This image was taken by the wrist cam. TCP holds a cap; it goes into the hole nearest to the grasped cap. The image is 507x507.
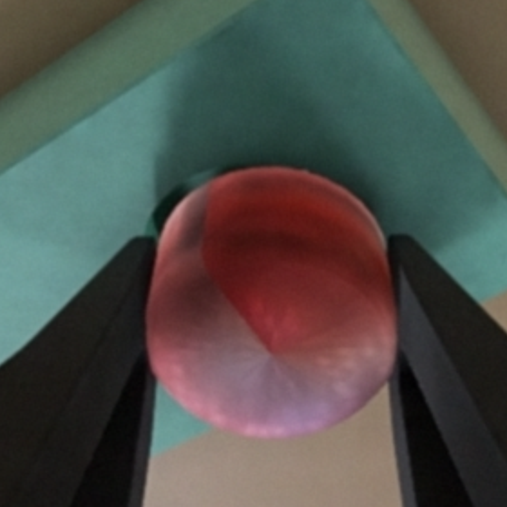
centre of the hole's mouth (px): [261, 259]
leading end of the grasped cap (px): [272, 264]
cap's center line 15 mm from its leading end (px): [273, 342]
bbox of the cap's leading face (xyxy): [158, 167, 386, 350]
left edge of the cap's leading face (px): [156, 263]
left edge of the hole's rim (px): [140, 256]
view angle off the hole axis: 43 degrees
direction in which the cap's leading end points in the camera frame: [0.00, -0.47, 0.88]
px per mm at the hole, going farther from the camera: 5.3
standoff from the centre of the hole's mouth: 1.3 mm
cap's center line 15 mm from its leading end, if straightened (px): [271, 347]
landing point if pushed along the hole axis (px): [272, 258]

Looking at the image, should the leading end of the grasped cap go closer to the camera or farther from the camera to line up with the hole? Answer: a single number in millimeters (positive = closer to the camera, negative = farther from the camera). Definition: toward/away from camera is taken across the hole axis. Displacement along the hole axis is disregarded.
-0.2

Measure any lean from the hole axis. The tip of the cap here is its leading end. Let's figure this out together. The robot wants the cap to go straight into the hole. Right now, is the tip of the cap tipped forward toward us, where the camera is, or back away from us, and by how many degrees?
Back away from us, 4 degrees.

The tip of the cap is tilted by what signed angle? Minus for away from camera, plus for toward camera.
-4°
